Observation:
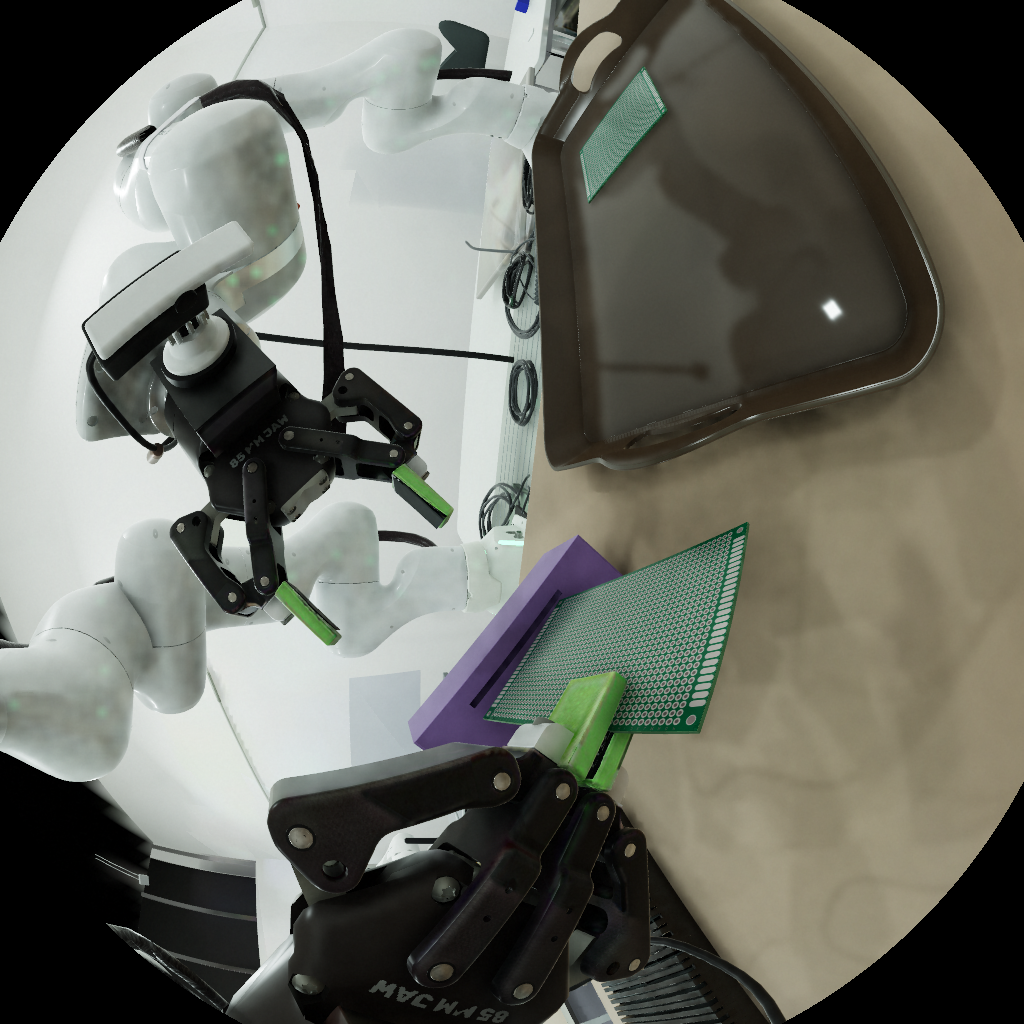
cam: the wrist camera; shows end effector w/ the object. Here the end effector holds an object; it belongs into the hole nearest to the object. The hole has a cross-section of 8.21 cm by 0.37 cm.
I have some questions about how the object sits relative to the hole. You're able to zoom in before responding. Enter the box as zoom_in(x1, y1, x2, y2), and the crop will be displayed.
zoom_in(360, 470, 740, 850)
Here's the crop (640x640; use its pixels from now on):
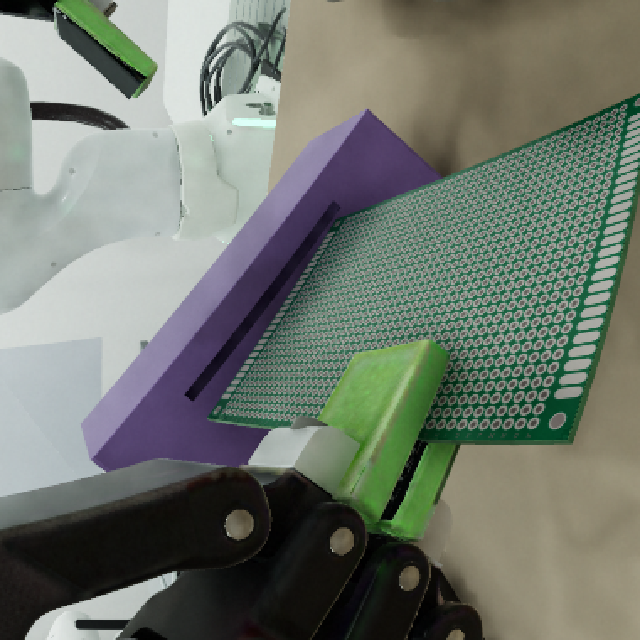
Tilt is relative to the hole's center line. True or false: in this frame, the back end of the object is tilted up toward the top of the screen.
True
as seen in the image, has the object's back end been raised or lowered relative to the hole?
it's been raised.
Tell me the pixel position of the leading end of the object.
[279, 313]
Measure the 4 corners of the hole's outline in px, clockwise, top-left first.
[333, 200], [341, 207], [193, 401], [183, 394]
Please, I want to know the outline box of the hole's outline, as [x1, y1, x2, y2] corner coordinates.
[183, 200, 341, 401]
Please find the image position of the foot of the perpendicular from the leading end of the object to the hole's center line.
[278, 299]
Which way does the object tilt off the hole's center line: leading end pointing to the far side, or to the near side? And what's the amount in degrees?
11° to the near side
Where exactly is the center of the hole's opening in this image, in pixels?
[266, 298]
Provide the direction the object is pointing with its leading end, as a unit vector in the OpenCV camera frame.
[-0.48, 0.39, 0.79]
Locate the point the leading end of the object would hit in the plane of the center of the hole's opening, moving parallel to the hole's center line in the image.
[267, 312]
